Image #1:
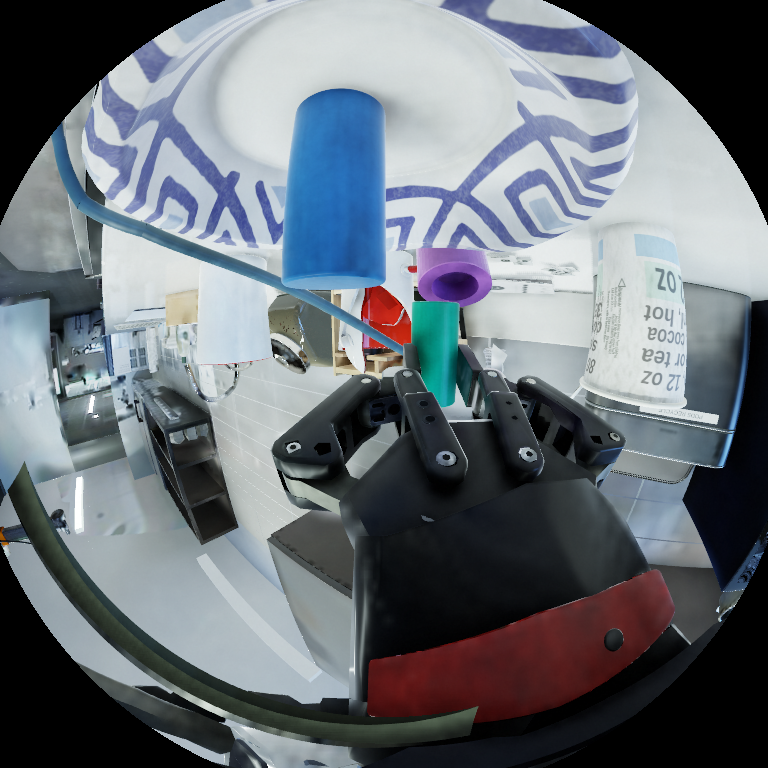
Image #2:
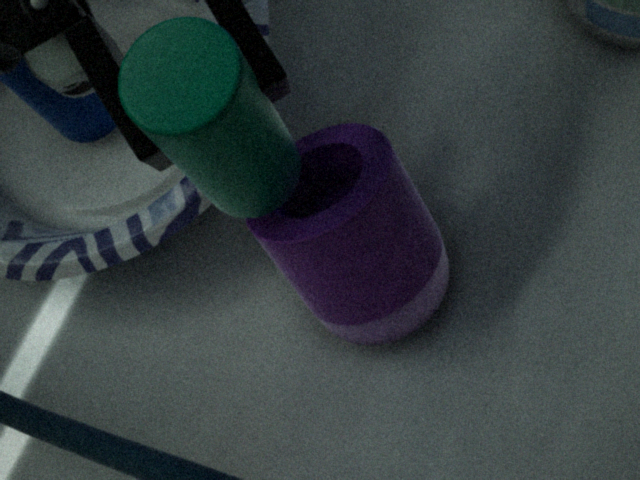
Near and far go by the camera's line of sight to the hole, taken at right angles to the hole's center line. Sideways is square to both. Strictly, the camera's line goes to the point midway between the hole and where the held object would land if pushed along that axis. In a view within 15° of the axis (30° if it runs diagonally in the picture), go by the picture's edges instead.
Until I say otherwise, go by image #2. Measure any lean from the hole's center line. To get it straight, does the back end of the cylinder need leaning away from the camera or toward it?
Away from the camera
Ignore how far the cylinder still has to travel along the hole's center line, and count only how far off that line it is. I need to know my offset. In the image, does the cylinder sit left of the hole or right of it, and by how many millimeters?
Left of it, 13.2 mm
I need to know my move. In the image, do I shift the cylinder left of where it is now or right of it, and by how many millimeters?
Right of it, 13.2 mm
